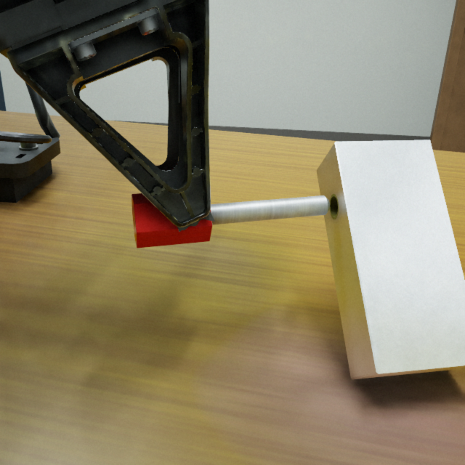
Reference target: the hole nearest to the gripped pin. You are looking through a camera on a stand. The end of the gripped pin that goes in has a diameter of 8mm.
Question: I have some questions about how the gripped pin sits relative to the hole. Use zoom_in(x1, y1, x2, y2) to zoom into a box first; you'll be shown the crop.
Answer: zoom_in(250, 140, 360, 250)
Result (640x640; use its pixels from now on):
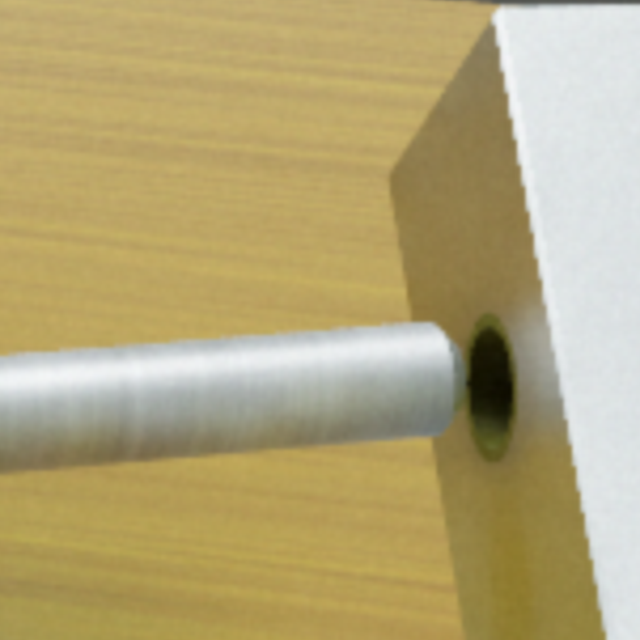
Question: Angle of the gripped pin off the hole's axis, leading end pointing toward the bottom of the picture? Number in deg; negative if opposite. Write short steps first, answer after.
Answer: Leading end at (451, 377)
30 mm back along its center line: (39, 412)
If it were straight, that would be at (32, 393)
The difference has a component of 18.3 px toward the bottom of the picture
At about 14.69 px/mm, that's 18.3 / 14.69 = 1.2 mm
Its tail end leans asin(1.2 / 30) = 2° that way, so its leading end points toward the top of the picture
So: -2
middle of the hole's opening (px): (490, 388)
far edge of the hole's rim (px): (468, 388)
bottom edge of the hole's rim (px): (491, 449)
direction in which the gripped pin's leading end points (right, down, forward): [0.97, -0.09, 0.22]
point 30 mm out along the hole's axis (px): (73, 404)
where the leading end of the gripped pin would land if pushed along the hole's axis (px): (489, 376)
